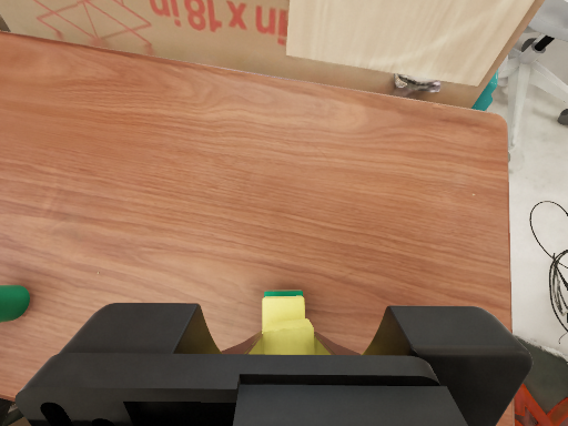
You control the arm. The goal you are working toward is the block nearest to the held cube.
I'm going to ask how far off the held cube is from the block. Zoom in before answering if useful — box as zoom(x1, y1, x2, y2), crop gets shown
zoom(190, 226, 390, 426)
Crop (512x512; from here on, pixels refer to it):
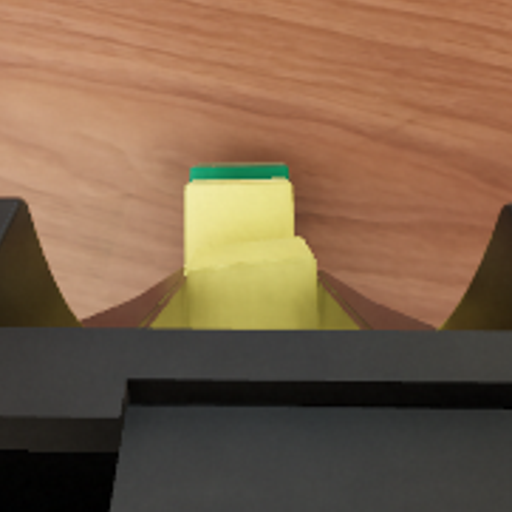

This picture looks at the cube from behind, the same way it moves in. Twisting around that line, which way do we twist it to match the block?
Clockwise.

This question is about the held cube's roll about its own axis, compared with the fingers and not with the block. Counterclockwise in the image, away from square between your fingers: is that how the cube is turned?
Yes

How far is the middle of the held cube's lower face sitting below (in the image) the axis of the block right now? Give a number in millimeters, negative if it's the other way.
-1.0
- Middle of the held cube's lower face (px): (253, 305)
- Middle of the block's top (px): (241, 308)
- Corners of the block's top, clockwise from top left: (184, 183), (293, 181), (302, 444), (183, 446)
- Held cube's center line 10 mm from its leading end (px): (253, 316)
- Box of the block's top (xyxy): [183, 181, 302, 446]
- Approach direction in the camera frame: [0.01, 0.25, 0.97]
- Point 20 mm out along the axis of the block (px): (240, 330)
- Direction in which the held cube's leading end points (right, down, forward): [0.01, 0.24, 0.97]
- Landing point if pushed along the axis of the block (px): (252, 303)
